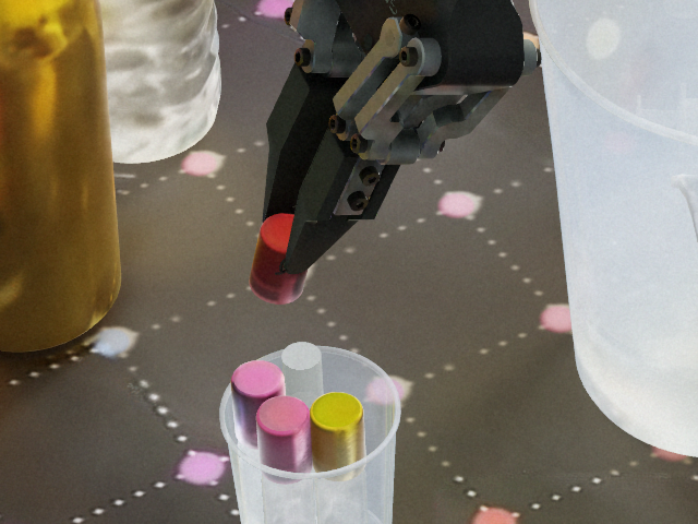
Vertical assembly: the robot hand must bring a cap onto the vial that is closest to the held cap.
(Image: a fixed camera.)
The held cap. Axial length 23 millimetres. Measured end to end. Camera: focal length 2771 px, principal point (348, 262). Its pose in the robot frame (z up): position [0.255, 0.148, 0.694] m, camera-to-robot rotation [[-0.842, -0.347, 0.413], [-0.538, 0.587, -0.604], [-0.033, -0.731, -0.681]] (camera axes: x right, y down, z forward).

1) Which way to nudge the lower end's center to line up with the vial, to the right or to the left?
Right
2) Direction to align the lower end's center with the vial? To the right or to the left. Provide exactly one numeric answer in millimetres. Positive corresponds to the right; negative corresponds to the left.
6
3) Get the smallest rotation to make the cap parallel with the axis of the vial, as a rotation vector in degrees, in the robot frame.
[-3, 12, 0]
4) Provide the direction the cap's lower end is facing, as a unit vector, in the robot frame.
[0.20, 0.05, -0.98]
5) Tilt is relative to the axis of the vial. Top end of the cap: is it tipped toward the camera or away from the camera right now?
toward
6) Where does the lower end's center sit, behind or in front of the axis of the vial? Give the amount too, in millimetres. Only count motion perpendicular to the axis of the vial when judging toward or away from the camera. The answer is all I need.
In front, 2 mm
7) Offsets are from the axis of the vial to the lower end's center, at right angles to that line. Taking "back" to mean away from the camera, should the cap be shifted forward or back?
back
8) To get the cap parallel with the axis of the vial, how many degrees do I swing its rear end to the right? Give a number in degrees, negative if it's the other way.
-11
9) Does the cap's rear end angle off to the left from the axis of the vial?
No
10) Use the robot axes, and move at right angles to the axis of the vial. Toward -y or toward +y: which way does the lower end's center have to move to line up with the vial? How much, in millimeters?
-y, 5 mm
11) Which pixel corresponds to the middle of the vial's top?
(301, 355)
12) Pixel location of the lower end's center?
(276, 284)
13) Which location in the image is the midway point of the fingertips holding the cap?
(281, 254)
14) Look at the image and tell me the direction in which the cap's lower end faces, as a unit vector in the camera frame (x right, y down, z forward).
[-0.17, 0.67, 0.72]
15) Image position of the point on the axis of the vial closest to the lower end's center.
(296, 278)
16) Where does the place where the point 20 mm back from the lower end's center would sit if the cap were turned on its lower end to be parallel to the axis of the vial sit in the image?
(272, 235)
